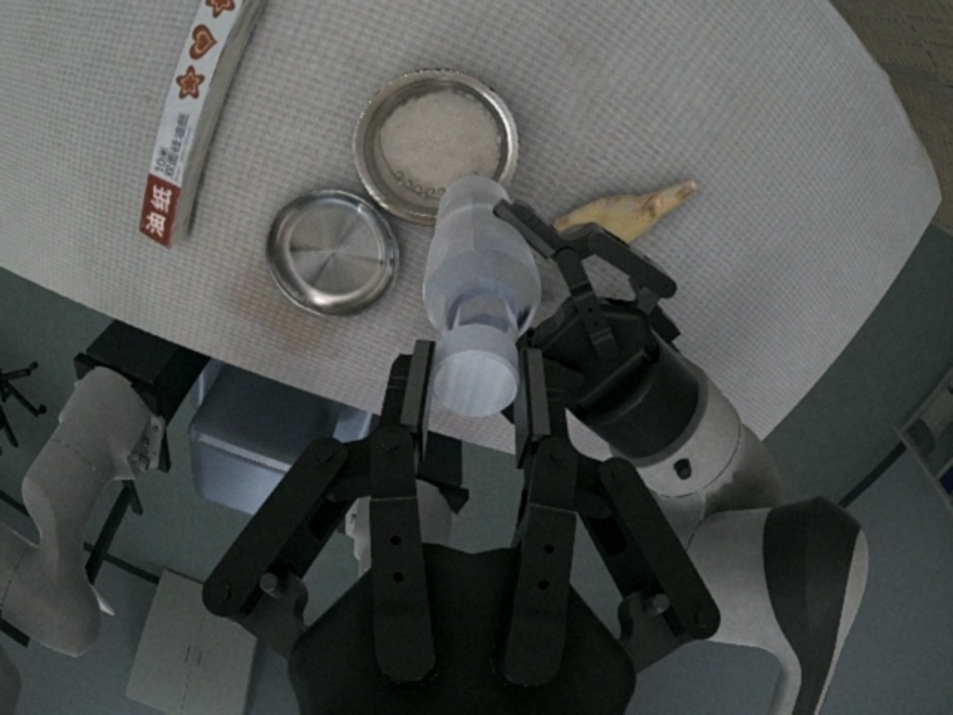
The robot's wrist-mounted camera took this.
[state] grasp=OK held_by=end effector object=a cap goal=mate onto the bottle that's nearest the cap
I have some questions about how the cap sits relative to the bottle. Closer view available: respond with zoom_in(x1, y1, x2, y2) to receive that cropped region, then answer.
zoom_in(400, 270, 550, 420)
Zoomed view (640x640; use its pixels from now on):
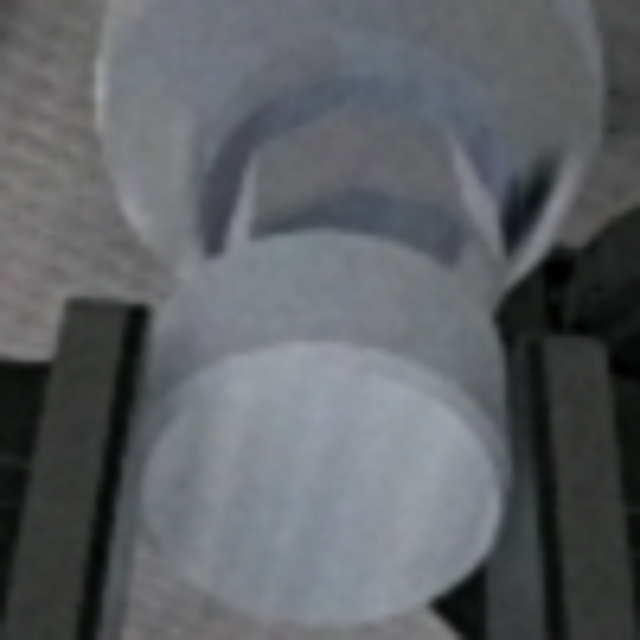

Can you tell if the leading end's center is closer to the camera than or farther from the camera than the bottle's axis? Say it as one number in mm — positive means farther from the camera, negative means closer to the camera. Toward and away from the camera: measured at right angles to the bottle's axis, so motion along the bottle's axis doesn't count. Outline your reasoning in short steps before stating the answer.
Leading end at [325, 375], bottle at [367, 294]
Gap along the axis ≈ 9.6 mm
Pushed straight on, it lands at [322, 313]
Its miss has a component of 15.2 px farther from the camera
Scale that way ≈ 8.92 px/mm
Offset = 15.2 / 8.92 = 1.7 mm
Answer: 1.7
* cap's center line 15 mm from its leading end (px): [320, 491]
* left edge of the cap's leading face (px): [148, 381]
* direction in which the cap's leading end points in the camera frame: [0.03, -0.63, 0.77]
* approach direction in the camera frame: [-0.03, -0.60, 0.80]
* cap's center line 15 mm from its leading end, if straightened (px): [331, 484]
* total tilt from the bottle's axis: 4°
